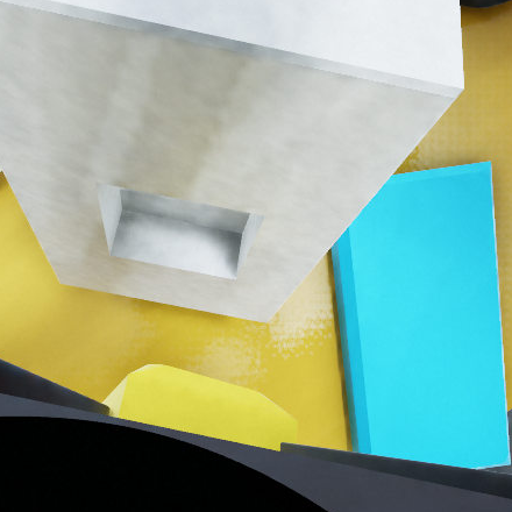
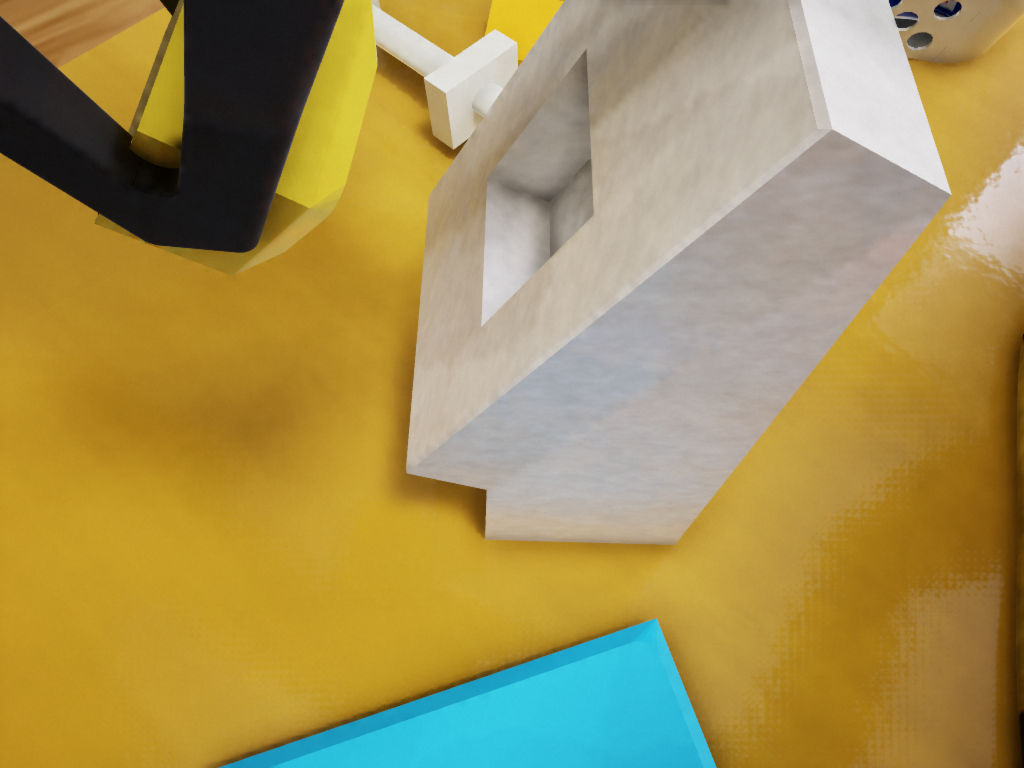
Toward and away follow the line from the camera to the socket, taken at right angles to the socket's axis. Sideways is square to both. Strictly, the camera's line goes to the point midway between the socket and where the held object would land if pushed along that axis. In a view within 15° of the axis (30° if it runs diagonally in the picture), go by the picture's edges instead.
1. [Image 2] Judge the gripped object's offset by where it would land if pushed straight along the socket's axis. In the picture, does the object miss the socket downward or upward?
It misses downward in the picture.
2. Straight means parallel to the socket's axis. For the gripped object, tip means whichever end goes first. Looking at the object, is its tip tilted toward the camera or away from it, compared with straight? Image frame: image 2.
away
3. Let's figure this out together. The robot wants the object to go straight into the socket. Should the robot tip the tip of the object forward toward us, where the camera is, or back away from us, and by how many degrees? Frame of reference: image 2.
Forward toward us, 5 degrees.
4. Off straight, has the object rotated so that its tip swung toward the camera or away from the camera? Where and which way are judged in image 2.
Away from the camera
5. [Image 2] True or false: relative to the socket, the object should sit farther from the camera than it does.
True
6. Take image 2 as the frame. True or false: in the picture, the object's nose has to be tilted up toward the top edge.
True
